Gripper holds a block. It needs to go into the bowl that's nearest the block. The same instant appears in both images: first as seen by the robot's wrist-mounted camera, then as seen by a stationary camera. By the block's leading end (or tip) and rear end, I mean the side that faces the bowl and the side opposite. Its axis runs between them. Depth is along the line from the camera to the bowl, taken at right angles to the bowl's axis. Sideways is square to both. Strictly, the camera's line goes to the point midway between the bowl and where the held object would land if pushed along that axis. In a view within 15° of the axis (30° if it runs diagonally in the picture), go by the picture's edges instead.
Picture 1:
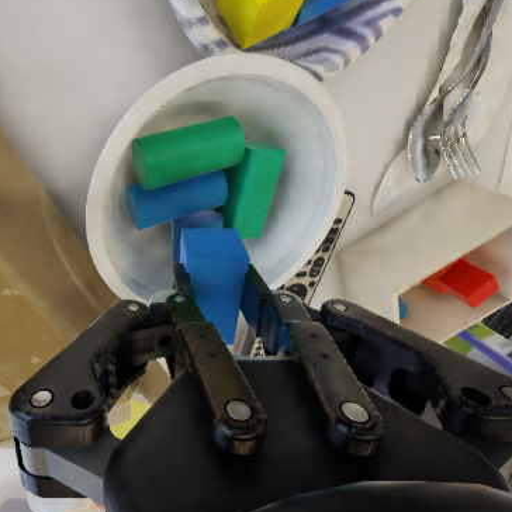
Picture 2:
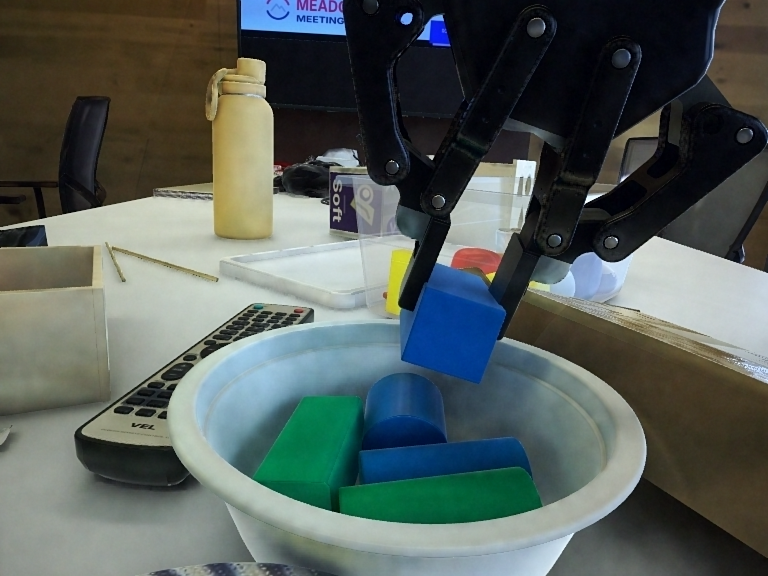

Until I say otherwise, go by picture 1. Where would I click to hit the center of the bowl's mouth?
(226, 214)

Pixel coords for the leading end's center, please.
(203, 272)

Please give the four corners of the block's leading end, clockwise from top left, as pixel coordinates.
(181, 227), (236, 227), (222, 309), (176, 310)

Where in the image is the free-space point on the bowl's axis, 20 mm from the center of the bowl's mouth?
(244, 230)

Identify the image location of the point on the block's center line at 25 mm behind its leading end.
(211, 300)

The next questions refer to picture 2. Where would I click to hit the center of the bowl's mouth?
(405, 388)

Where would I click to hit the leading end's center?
(434, 345)

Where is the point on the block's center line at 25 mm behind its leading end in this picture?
(453, 289)

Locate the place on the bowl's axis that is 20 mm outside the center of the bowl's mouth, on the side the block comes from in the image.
(409, 335)

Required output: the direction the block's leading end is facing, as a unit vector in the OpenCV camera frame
[-0.30, 0.93, 0.23]

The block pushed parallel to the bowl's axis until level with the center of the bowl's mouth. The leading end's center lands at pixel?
(433, 354)

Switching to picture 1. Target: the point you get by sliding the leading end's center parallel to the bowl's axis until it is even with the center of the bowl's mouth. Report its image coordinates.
(201, 268)

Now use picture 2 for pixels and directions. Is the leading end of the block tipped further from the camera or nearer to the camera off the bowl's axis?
Nearer

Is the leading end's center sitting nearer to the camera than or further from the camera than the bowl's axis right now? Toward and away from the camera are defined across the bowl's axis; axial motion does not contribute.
Further

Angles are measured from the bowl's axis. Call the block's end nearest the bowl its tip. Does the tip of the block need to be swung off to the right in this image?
Yes.

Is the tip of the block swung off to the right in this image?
No.

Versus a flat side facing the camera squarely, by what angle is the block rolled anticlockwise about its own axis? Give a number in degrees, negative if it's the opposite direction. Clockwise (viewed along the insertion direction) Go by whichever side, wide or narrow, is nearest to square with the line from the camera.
+10

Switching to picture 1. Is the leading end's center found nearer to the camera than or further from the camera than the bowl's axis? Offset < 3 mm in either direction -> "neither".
Further

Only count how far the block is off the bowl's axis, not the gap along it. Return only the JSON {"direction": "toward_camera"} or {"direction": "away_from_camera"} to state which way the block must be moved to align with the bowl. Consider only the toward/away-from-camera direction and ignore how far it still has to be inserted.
{"direction": "toward_camera"}
